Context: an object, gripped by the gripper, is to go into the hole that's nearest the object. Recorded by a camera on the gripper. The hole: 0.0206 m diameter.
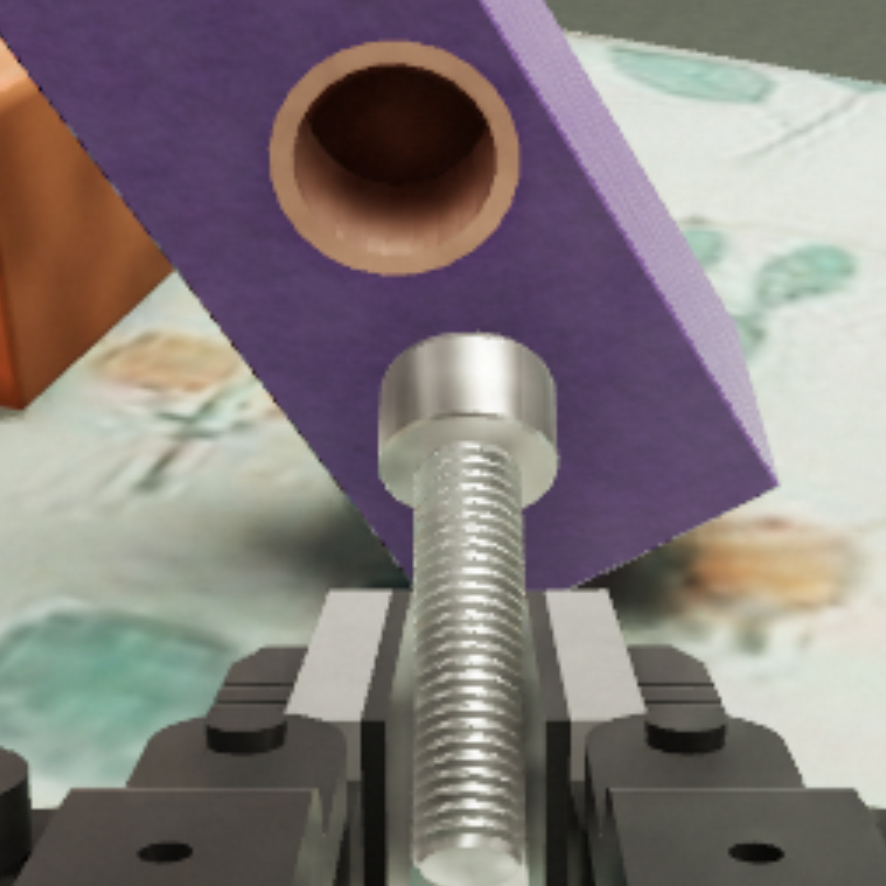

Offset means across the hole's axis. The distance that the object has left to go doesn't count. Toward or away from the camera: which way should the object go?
Toward the camera
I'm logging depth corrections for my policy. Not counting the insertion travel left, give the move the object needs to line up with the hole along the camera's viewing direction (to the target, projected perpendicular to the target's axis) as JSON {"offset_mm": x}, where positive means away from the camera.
{"offset_mm": -13.5}
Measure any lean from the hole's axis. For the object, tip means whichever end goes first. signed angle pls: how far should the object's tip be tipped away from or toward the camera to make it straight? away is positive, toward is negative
+21°
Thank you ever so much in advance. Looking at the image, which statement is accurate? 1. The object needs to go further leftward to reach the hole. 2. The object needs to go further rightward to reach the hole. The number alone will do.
1
